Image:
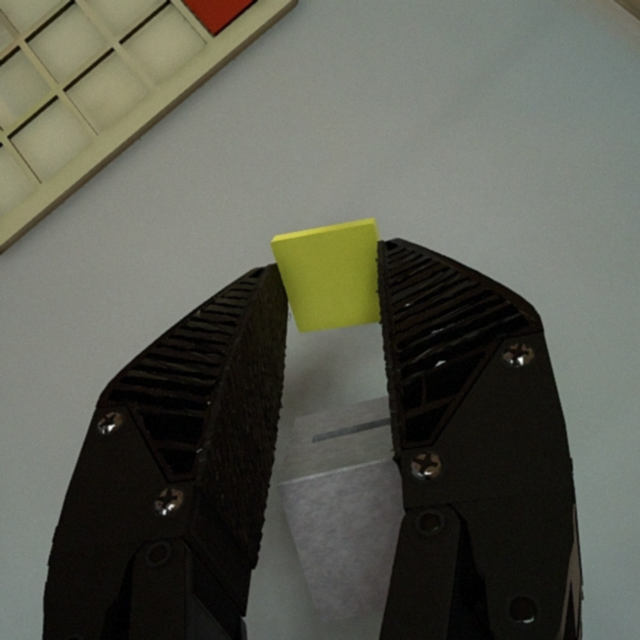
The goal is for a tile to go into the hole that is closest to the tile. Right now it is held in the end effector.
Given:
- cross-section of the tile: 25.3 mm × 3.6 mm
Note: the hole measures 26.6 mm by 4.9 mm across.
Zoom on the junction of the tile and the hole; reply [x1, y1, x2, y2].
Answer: [220, 160, 570, 510]
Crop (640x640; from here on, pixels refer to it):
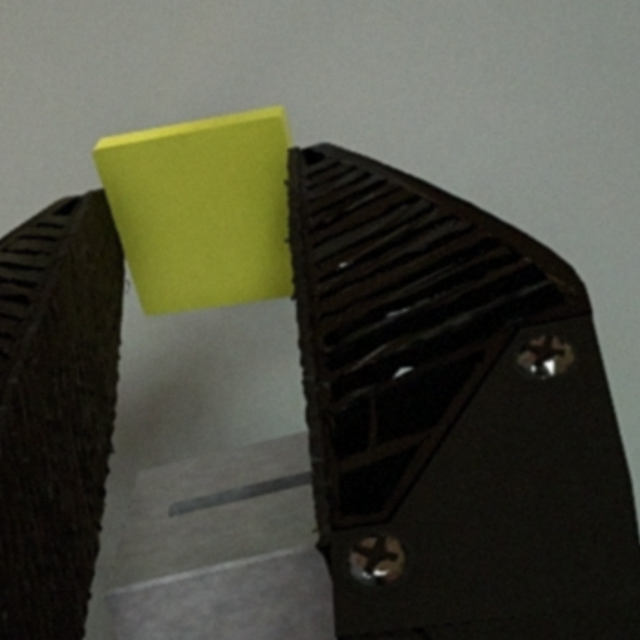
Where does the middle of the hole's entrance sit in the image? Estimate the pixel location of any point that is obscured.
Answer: (261, 488)
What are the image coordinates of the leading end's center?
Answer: (234, 298)
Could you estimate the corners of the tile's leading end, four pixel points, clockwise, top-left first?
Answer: (150, 303), (326, 278), (323, 291), (144, 316)
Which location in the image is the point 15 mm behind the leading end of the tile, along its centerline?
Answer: (206, 199)
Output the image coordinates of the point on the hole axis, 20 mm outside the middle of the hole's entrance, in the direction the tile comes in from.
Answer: (223, 353)
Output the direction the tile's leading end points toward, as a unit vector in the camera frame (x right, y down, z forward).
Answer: [0.26, 0.86, 0.44]
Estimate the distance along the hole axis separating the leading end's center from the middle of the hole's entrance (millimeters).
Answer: 26.5
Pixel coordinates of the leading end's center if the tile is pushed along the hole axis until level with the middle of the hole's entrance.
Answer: (283, 475)
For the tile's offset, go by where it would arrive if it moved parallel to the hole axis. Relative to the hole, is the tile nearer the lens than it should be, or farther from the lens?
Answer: Farther
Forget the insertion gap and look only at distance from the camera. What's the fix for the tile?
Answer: Move it toward the camera.
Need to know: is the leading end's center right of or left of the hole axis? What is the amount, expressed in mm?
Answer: 3.4 mm right
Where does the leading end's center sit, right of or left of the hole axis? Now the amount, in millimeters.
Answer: 3.4 mm right
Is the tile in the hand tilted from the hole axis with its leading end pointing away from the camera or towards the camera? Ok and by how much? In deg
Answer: 15 degrees away
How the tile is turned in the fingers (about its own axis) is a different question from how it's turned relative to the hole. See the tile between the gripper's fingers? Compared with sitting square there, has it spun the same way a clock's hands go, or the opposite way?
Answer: It has spun the same way as a clock's hands, by 5°.
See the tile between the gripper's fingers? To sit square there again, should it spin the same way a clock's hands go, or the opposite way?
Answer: It should spin the opposite way to a clock's hands, by 5°.
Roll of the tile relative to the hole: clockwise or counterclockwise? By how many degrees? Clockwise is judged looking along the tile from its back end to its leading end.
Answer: 12 degrees clockwise
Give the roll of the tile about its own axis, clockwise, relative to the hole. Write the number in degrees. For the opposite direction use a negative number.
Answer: 12
